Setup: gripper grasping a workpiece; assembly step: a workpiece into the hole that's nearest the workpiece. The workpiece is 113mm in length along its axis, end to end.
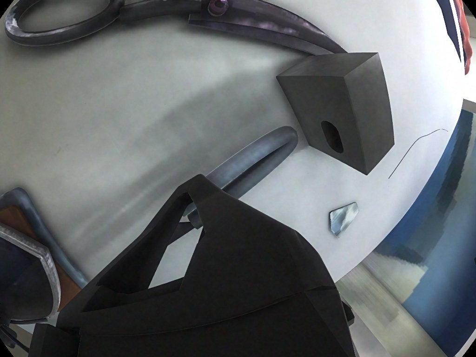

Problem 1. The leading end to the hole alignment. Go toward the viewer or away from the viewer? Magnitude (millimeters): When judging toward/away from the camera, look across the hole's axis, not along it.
Away, 11.3 mm
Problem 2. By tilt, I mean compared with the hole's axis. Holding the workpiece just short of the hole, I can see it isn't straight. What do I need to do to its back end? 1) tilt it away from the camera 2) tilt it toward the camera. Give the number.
1
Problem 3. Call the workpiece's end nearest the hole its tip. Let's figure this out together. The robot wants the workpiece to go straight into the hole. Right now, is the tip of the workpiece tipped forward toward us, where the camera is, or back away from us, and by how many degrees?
Back away from us, 4.1 degrees.
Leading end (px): [295, 131]
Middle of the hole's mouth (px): [332, 137]
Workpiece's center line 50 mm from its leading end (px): [218, 190]
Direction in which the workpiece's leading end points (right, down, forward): [0.79, -0.61, 0.07]
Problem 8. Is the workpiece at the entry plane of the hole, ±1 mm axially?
No
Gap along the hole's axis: 21.6 mm
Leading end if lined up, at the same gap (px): [307, 158]
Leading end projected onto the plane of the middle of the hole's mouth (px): [322, 110]
